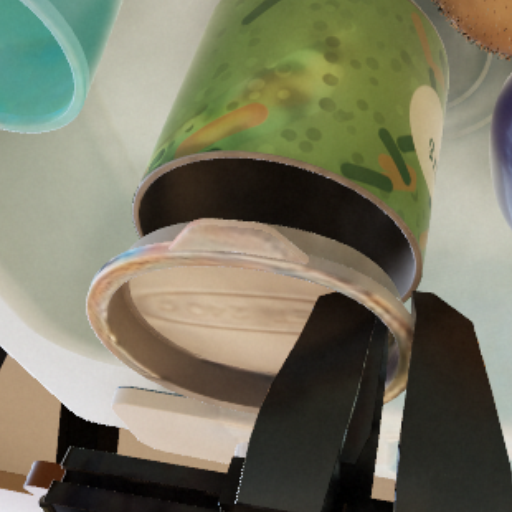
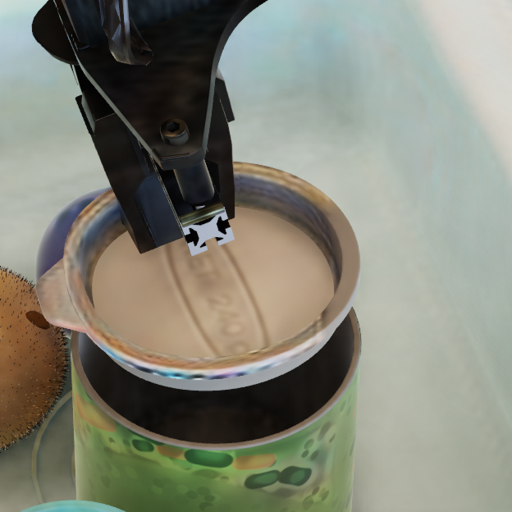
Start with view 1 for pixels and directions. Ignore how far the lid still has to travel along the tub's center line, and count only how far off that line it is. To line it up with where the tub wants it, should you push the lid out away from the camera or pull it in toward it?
Push out
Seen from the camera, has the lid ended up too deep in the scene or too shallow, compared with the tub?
Too shallow
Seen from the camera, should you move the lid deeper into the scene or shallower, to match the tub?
Deeper
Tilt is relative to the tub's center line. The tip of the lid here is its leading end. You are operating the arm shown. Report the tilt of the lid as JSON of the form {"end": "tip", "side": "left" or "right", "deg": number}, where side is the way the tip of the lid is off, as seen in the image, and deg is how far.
{"end": "tip", "side": "left", "deg": 3}
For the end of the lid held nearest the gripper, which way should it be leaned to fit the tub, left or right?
left
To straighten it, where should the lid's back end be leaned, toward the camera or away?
It should be leaned away from the camera.
